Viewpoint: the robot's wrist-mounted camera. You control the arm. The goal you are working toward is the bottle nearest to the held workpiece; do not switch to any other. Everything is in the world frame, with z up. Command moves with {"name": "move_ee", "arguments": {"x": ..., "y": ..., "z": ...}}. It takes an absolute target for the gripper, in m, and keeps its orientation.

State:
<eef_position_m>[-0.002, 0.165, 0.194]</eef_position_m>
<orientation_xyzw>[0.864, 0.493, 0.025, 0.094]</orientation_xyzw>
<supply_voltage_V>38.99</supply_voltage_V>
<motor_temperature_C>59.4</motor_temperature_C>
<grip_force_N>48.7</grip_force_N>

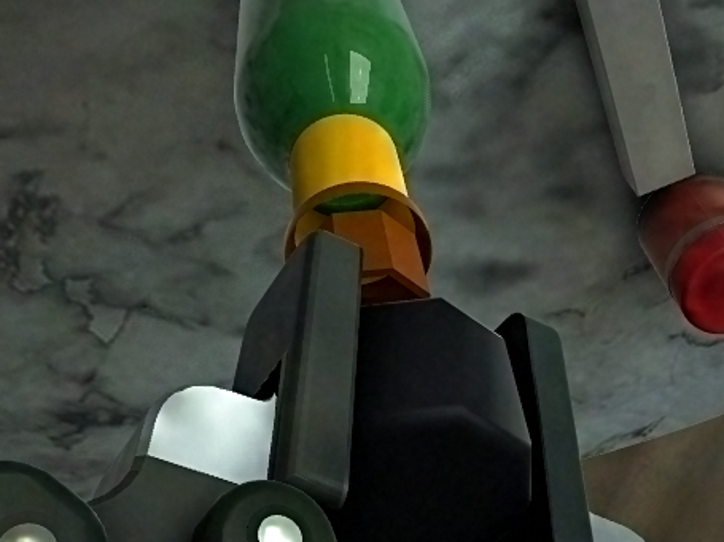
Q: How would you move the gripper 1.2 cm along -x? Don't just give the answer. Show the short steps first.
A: Now at [-0.002, 0.165, 0.194]
Move by [-0.012, 0.000, 0.000]
x: -0.002 - 0.012 = -0.014
y: 0.165 + 0.000 = 0.165
z: 0.194 + 0.000 = 0.194
Final answer: {"name": "move_ee", "arguments": {"x": -0.014, "y": 0.165, "z": 0.194}}
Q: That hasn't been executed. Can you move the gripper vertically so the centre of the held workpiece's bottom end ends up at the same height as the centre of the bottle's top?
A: {"name": "move_ee", "arguments": {"x": -0.002, "y": 0.165, "z": 0.166}}
